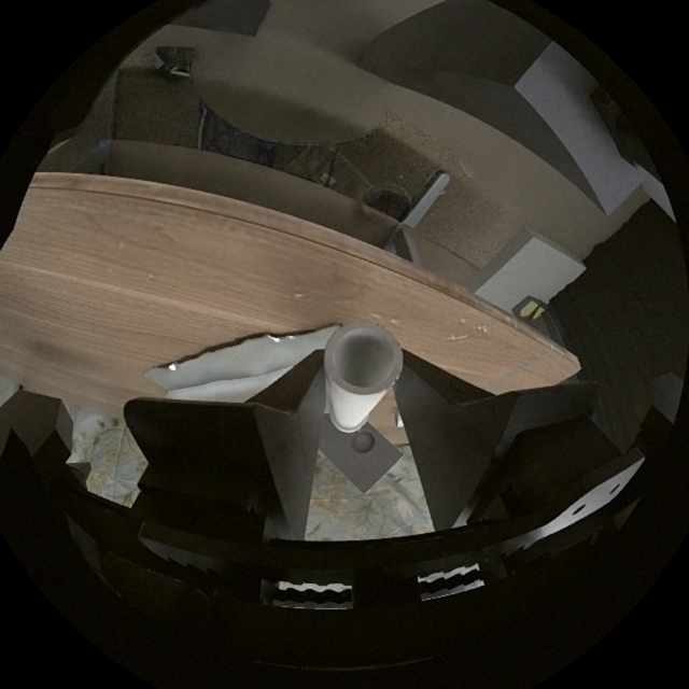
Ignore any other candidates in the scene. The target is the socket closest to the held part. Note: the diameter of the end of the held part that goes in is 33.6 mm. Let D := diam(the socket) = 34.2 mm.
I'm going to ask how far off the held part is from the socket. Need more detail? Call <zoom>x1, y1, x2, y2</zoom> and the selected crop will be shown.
<zoom>240, 300, 410, 470</zoom>
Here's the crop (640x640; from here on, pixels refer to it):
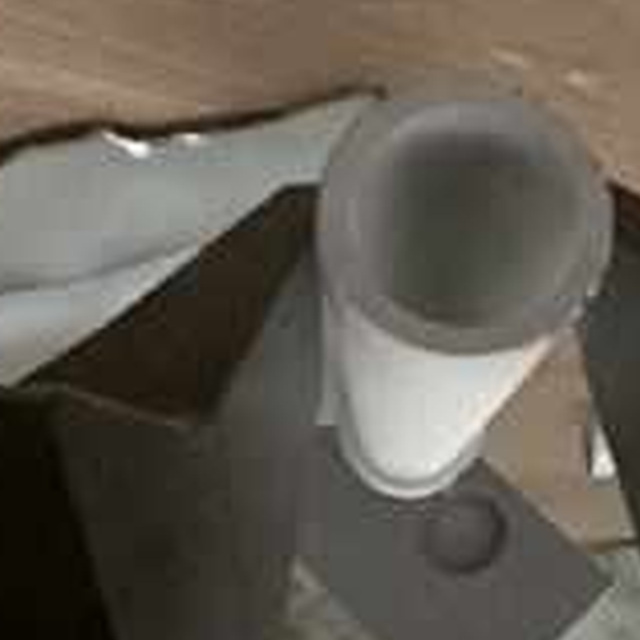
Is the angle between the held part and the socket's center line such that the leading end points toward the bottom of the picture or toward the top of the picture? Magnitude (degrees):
Up, 10°
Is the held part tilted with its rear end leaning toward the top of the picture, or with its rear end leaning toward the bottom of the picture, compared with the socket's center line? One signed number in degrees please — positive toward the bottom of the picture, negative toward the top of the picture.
10
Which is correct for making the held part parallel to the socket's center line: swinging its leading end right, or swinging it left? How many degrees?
Right, 6°
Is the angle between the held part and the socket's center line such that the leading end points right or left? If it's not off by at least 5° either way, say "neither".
Left
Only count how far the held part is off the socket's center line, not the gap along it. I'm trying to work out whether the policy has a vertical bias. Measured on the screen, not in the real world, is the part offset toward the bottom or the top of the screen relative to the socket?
Top
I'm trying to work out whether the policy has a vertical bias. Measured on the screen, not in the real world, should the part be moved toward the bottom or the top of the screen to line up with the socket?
Bottom
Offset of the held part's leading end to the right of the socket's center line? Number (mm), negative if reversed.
-9
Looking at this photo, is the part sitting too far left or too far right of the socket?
It's sitting too far left.
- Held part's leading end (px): (408, 432)
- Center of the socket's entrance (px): (461, 530)
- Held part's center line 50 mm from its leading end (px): (414, 408)
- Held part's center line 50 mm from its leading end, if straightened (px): (388, 368)
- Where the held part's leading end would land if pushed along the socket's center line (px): (437, 521)
